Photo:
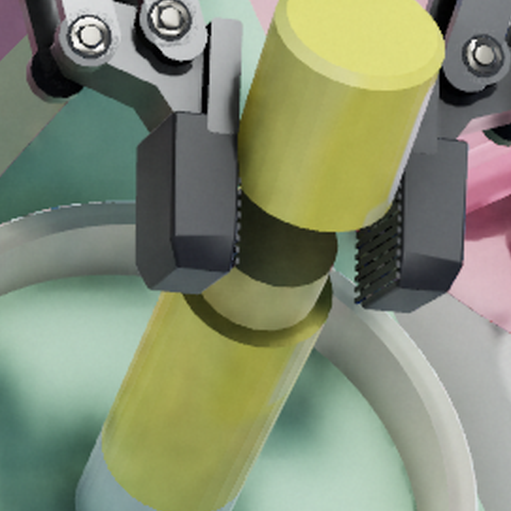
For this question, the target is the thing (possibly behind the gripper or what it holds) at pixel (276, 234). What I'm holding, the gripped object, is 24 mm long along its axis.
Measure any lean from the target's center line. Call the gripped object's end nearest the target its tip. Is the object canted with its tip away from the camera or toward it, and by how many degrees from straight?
Tip toward the camera, 8°

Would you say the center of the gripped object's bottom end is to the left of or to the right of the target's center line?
Right

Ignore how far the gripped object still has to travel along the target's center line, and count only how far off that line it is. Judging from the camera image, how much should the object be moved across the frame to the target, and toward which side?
0.9 mm toward the left

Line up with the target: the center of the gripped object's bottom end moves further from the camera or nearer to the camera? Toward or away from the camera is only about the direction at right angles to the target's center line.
Further

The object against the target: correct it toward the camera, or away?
away

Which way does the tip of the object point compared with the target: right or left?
Right

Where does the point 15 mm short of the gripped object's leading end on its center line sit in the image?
(343, 81)

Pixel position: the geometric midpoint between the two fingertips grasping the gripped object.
(297, 308)

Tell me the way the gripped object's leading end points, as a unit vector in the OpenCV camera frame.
[-0.25, 0.75, 0.62]

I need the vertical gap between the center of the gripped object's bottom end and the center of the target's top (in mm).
15.7

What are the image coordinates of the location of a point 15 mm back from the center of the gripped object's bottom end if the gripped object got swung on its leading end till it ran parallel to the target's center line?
(348, 96)

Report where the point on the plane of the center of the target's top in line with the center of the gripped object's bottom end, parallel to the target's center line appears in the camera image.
(277, 248)

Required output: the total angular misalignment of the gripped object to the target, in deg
10
